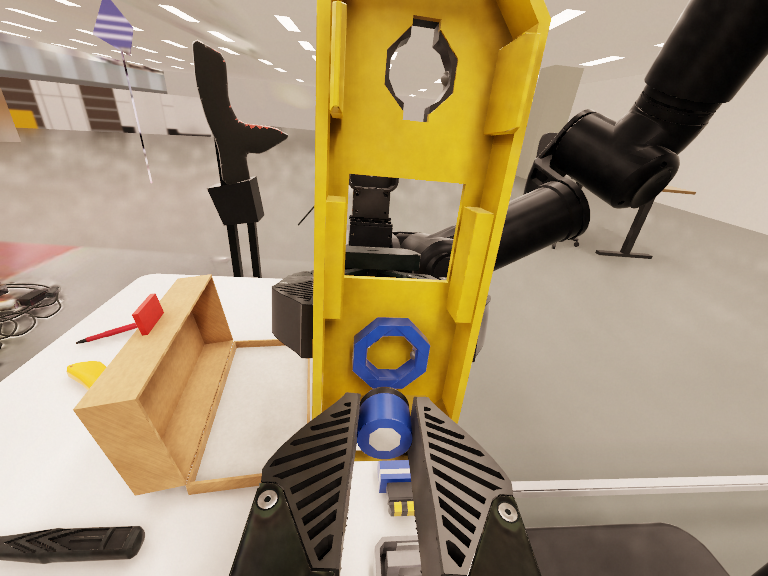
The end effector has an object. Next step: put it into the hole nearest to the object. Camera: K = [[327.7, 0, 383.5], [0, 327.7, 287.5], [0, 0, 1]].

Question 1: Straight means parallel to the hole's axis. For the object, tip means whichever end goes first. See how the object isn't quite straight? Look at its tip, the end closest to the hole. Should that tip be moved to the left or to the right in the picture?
Left
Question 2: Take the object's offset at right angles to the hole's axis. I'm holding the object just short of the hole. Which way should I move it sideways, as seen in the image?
Right.
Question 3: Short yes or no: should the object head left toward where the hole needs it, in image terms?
No
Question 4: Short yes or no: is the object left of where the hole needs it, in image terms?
Yes
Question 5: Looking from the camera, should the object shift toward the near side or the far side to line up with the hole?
Near side
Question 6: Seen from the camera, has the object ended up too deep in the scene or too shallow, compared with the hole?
Too deep
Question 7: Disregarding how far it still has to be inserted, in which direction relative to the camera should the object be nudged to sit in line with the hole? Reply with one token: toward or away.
toward
